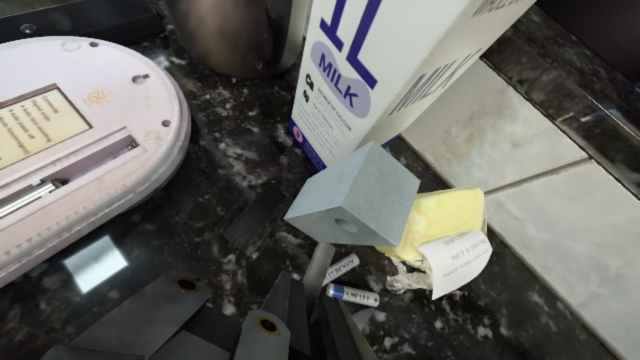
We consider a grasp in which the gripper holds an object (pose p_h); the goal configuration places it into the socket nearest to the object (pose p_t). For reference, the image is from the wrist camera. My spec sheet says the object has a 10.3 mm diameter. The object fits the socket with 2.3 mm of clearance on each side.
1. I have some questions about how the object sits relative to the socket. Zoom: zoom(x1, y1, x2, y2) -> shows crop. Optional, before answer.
zoom(240, 180, 390, 330)
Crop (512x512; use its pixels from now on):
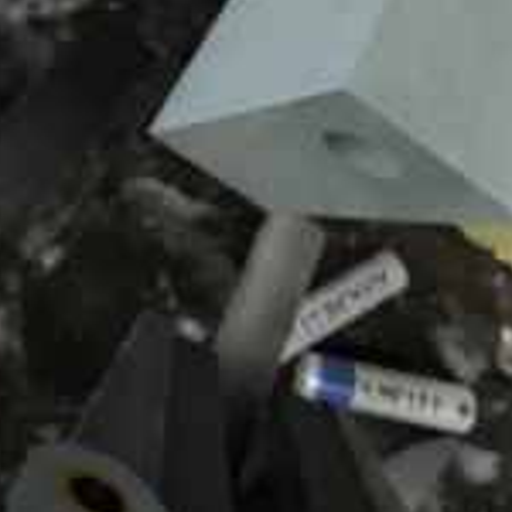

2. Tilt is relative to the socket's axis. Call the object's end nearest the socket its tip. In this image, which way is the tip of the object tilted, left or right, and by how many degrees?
Left, 5 degrees

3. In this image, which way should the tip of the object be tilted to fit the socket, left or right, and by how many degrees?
Right, 5 degrees

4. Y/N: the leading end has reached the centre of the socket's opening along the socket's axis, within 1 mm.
no

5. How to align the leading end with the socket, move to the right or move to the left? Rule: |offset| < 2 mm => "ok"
right

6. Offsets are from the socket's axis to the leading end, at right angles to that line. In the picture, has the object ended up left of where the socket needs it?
Yes

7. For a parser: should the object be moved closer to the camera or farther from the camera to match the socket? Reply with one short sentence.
It should be moved closer to the camera.

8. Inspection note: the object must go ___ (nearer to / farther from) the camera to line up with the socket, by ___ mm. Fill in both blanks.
Nearer to, 7.0 mm

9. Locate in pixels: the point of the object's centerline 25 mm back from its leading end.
[238, 374]

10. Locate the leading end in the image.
[297, 221]

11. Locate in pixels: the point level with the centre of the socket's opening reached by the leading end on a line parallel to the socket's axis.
[331, 153]

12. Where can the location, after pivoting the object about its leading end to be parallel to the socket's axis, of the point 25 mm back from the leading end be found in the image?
[224, 370]

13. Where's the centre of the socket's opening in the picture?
[363, 155]

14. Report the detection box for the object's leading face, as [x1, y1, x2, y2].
[269, 205, 326, 237]

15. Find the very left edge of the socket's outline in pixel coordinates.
[322, 135]

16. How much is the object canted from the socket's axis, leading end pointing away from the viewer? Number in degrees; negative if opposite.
9

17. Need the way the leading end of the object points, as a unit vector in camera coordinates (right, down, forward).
[0.37, -0.73, 0.58]
